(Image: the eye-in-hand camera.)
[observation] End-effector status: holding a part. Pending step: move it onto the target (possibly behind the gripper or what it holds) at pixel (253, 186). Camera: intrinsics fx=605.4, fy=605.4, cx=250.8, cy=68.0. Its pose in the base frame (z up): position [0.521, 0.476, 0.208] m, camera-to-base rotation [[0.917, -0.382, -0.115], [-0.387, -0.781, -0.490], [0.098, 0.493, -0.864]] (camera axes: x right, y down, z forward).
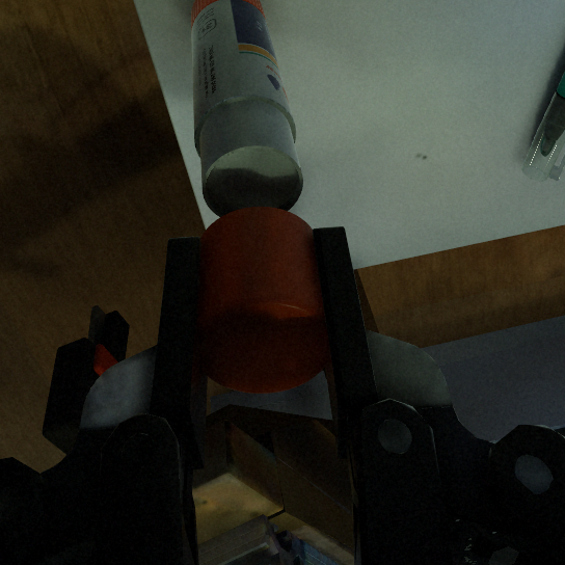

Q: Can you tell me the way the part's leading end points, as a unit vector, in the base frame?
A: [0.05, -0.05, -1.00]

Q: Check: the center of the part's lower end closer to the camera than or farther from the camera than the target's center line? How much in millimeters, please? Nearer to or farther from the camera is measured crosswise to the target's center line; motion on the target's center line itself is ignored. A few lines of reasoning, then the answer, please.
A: Leading end at (258, 252), target at (253, 186)
Gap along the axis ≈ 12.1 mm
Pushed straight on, it lands at (252, 214)
Its miss has a component of 27.8 px farther from the camera
Scale that way ≈ 3.16 px/mm
Offset = 27.8 / 3.16 = 8.8 mm
=> Farther, 8.8 mm

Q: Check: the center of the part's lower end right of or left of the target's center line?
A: Left

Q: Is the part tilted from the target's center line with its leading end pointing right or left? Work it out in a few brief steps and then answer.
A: Leading end at (258, 252)
20 mm back along its center line: (262, 328)
If it were straight, that would be at (269, 329)
The difference has a component of 6.2 px left
At about 5.09 px/mm, that's 6.2 / 5.09 = 1.2 mm
Its back end leans asin(1.2 / 20) = 3° that way, so its leading end points right
=> Right

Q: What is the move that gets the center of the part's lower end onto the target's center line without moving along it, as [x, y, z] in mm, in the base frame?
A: [3.4, 8.1, 0.0]

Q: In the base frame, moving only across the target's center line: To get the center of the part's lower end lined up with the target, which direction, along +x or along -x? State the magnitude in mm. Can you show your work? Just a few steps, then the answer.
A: Move right ≈ 1.0 mm, along [0.96, -0.28, 0.00]
Move farther from the camera ≈ -8.8 mm, along [-0.28, -0.96, 0.00]
x: 1.0 × 0.96 + -8.8 × -0.28 = 3.4 mm
=> +x, 3.4 mm

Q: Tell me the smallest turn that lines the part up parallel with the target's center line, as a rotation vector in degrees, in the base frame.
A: [3, 3, 0]

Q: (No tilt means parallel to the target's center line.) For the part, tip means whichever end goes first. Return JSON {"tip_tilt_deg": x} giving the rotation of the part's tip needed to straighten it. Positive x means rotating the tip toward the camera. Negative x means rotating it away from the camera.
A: {"tip_tilt_deg": 2}

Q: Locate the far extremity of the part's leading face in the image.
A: (264, 295)

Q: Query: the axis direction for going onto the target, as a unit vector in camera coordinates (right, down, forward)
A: [-0.10, -0.49, 0.86]

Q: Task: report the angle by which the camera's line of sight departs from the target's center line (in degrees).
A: 41 degrees

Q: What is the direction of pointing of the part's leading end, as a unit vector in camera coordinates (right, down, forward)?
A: [-0.03, -0.47, 0.88]

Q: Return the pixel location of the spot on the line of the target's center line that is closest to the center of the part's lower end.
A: (258, 223)
